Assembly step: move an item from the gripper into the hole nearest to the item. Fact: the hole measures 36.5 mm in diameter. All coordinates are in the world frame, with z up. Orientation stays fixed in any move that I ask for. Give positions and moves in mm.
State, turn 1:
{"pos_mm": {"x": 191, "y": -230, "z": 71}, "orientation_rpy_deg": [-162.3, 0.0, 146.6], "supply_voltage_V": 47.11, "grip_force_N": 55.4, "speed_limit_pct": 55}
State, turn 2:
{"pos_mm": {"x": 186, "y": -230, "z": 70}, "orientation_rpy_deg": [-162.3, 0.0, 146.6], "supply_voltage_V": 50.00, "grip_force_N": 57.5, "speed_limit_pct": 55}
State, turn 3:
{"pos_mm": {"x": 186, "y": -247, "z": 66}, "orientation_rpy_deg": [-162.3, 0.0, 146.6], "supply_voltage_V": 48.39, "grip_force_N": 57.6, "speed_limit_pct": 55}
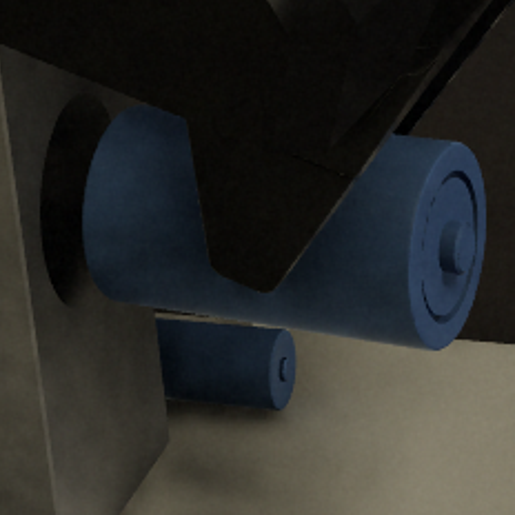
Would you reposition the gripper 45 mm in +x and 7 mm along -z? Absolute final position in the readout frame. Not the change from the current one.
{"x": 231, "y": -247, "z": 59}
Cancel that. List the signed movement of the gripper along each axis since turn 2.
{"x": 0, "y": -17, "z": -4}
